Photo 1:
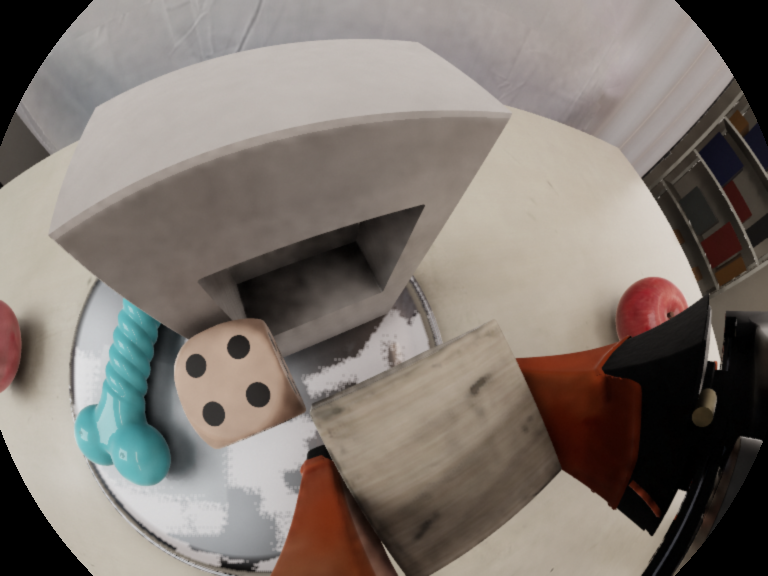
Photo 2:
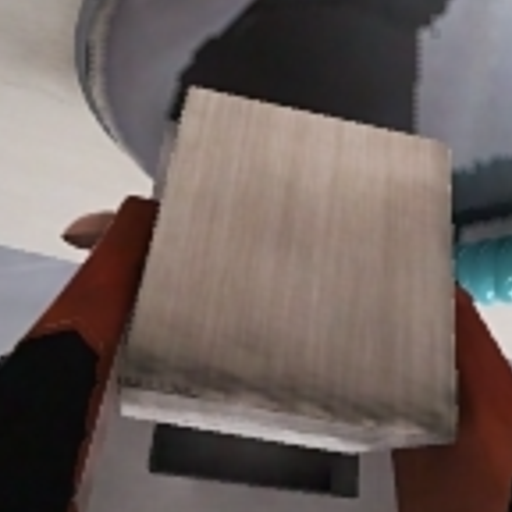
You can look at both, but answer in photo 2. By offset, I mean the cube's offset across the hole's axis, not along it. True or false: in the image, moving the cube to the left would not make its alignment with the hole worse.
False

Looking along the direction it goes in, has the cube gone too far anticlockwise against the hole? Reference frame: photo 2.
No

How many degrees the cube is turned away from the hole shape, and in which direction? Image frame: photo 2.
2° clockwise

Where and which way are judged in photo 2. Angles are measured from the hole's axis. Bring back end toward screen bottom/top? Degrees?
Toward screen bottom, 3°

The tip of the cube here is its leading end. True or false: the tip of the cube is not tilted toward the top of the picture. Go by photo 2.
True

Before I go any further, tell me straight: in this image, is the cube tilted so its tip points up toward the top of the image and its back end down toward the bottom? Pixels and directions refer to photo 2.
No

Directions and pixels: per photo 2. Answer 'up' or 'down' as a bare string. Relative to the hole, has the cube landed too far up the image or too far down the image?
up

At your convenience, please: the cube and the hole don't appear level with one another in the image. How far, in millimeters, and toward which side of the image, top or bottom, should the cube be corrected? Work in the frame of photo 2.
Toward the bottom, 9 mm

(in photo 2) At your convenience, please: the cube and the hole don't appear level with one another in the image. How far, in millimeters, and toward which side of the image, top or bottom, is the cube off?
Toward the top, 9 mm
